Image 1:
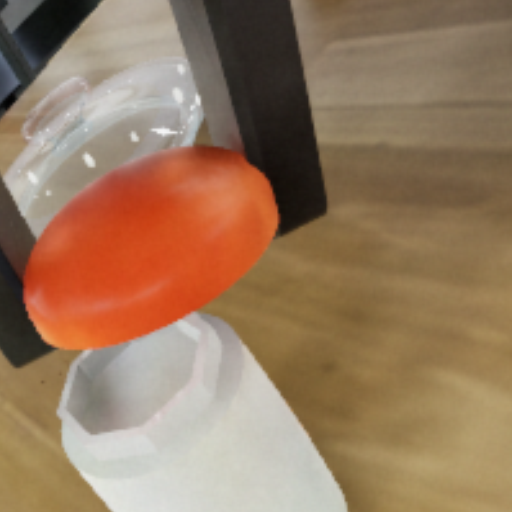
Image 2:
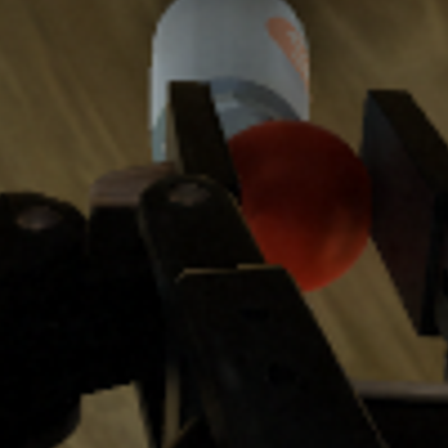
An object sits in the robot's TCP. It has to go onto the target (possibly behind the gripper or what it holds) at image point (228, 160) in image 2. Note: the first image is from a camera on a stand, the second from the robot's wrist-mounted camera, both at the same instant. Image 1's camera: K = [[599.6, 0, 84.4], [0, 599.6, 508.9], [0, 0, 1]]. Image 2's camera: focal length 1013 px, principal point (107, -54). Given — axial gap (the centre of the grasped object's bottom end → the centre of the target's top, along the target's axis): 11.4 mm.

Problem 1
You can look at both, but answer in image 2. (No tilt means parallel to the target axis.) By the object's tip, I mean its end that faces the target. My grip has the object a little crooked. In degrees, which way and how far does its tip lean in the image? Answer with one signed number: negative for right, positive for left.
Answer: 8°
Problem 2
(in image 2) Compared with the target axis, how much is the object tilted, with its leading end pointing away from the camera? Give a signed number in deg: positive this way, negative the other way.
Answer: +10
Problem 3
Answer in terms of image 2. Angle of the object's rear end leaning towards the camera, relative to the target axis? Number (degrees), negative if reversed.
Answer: +10
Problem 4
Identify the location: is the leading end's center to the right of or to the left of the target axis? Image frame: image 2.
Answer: Right
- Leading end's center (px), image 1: (150, 270)
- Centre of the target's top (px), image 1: (129, 371)
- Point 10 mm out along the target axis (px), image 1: (89, 320)
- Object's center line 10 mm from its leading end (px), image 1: (113, 185)
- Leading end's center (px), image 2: (283, 201)
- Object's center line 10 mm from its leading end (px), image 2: (294, 226)
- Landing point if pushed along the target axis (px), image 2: (280, 166)
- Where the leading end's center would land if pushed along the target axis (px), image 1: (191, 337)
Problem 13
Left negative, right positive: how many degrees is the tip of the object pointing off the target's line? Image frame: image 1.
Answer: -9°
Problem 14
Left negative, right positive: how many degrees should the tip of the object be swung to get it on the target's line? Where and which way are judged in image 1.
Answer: 9°
